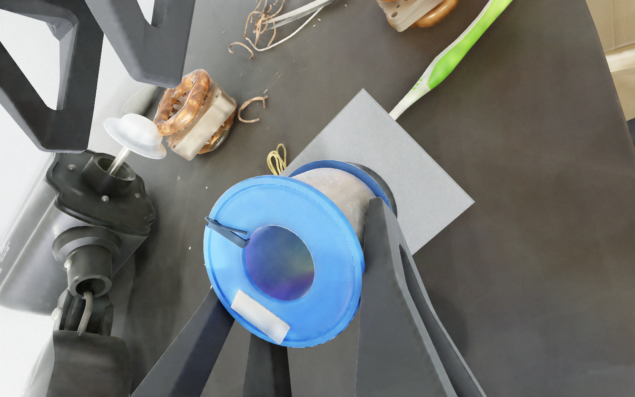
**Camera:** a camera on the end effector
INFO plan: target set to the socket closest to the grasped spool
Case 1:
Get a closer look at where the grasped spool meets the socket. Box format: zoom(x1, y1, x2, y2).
zoom(240, 90, 480, 330)
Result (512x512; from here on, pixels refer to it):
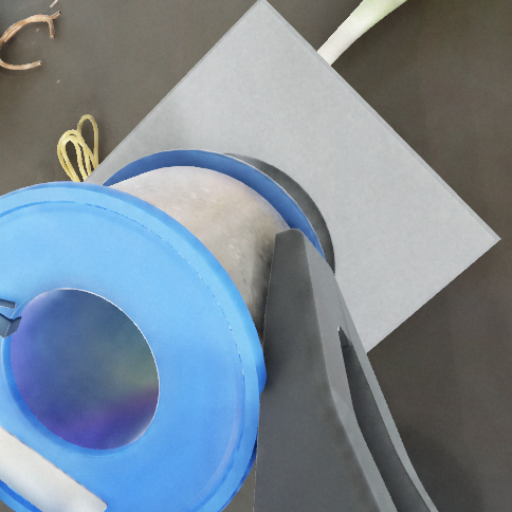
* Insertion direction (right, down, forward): [0.25, -0.10, 0.96]
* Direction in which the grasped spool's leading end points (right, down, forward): [0.39, -0.22, 0.89]
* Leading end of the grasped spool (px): (194, 284)

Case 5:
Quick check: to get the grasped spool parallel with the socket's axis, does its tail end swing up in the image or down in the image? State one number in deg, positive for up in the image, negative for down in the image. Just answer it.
+7.2
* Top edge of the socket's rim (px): (221, 152)

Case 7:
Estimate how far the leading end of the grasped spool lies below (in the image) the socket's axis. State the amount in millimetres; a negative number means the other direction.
-2

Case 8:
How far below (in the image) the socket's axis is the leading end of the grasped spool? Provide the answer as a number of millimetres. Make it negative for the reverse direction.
-2
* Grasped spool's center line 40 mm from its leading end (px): (81, 370)
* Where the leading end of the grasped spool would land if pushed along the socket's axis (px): (232, 256)
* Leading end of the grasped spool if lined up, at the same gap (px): (179, 296)
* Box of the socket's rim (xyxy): [113, 153, 335, 376]

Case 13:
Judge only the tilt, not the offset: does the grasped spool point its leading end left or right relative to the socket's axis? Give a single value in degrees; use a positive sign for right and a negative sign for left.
+8.8

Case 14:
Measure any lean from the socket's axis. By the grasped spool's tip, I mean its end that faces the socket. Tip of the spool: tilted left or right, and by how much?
Right by 8.8°
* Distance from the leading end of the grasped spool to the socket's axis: 4 mm
